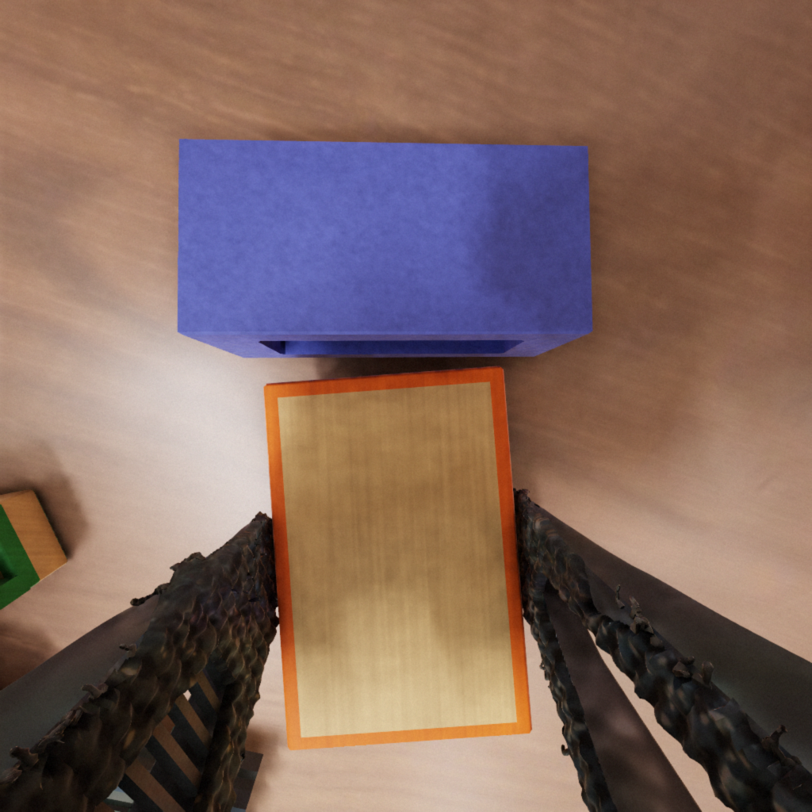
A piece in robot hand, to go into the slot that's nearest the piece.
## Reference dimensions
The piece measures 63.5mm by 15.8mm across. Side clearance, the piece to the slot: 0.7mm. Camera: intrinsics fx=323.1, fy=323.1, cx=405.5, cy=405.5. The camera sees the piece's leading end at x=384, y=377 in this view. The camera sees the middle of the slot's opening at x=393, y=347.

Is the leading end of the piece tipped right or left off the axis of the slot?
left
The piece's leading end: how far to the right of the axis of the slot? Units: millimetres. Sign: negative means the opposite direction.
-2
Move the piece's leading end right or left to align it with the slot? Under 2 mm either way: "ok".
right
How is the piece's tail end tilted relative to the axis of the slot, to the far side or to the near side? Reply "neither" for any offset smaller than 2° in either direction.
neither
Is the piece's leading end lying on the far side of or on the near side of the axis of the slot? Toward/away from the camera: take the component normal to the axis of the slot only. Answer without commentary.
far side
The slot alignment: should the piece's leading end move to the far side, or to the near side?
near side
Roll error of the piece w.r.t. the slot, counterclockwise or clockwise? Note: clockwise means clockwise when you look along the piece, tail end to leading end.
counterclockwise
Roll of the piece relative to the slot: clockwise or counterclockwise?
counterclockwise
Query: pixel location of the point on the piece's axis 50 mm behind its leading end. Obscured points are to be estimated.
x=397, y=553
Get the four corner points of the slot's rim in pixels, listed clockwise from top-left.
x=256, y=340, x=526, y=340, x=502, y=353, x=281, y=354
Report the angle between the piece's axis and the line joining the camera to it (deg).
84°
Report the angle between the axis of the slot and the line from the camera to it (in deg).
78°
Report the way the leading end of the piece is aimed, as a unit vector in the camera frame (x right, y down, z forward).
[-0.07, -1.00, 0.01]
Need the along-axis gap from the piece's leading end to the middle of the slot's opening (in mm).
7 mm
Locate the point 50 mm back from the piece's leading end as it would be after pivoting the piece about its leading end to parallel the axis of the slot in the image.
x=386, y=555
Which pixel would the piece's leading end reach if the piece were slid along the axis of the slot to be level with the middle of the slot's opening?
x=384, y=352
